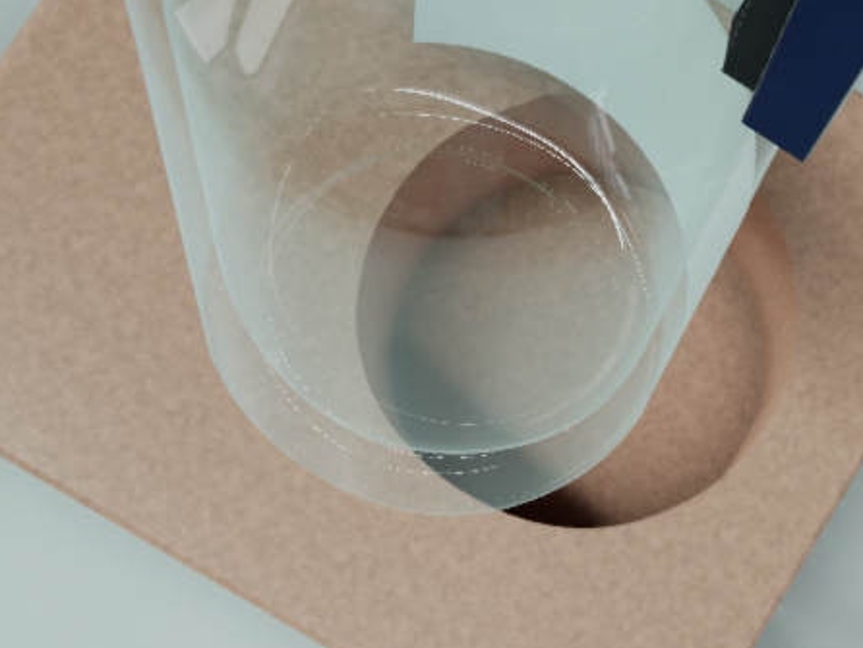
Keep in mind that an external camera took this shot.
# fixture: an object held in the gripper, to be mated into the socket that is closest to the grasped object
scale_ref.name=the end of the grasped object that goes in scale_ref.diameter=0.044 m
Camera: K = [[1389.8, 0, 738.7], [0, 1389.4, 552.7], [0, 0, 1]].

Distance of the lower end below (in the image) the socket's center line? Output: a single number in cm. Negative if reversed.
0.1
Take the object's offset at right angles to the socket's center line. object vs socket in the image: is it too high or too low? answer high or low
low
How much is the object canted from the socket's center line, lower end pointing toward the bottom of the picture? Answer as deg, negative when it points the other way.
12
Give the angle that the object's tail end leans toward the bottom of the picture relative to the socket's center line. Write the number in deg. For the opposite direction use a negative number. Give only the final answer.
-12
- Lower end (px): (442, 308)
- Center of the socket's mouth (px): (581, 310)
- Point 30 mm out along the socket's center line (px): (583, 229)
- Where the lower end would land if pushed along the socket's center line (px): (447, 319)
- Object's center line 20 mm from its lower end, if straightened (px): (420, 254)
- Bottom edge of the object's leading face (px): (442, 521)
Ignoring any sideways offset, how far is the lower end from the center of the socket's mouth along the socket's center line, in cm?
Hard to tell when looking along the axis: about 0 to 1.1 cm. A side view would help.
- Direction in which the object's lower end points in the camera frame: [-0.25, 0.26, 0.93]
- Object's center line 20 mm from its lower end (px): (454, 207)
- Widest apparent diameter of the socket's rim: 442 px
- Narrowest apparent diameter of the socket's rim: 427 px
